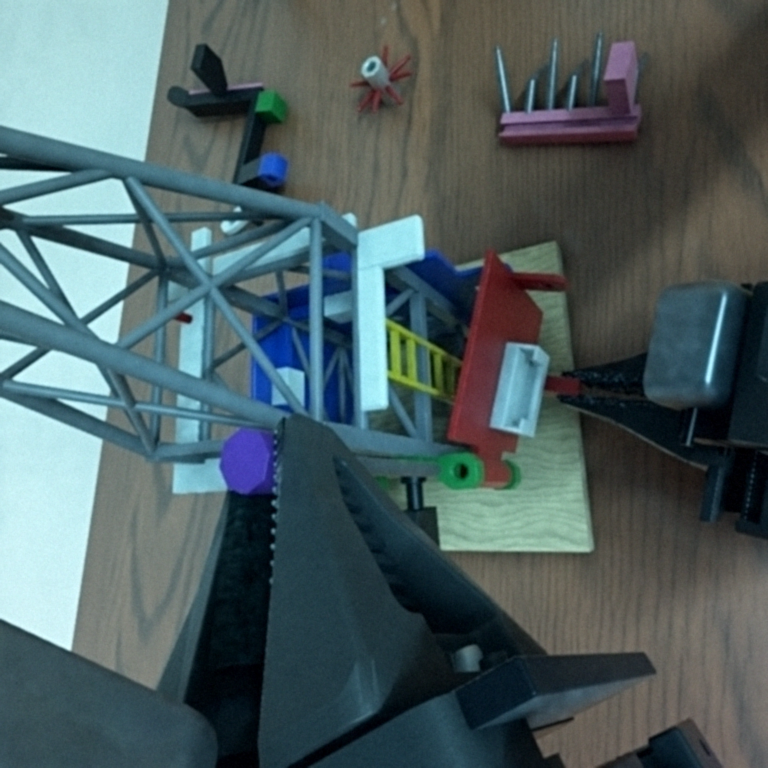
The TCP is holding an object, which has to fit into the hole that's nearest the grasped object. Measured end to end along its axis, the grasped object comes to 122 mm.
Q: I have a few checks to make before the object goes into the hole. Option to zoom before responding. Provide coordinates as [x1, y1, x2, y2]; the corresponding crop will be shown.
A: [390, 410, 490, 510]
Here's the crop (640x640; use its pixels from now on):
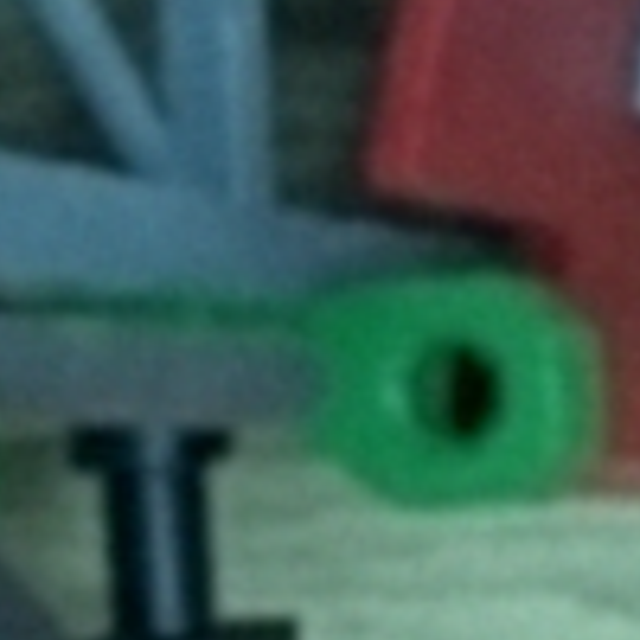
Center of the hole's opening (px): (443, 391)
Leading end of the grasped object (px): (319, 383)
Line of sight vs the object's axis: 23°
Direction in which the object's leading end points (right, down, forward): [0.48, 0.15, 0.87]
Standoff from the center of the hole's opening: 11 mm
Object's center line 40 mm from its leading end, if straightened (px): (45, 357)
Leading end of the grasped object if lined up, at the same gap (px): (381, 385)
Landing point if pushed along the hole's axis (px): (383, 389)
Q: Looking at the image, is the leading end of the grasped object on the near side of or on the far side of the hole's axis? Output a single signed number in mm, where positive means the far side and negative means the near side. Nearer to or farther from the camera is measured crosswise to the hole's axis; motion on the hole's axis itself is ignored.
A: 4
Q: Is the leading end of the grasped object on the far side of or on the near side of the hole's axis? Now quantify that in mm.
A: Far side, 4 mm
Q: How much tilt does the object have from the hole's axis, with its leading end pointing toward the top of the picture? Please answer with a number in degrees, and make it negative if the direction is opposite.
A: 1
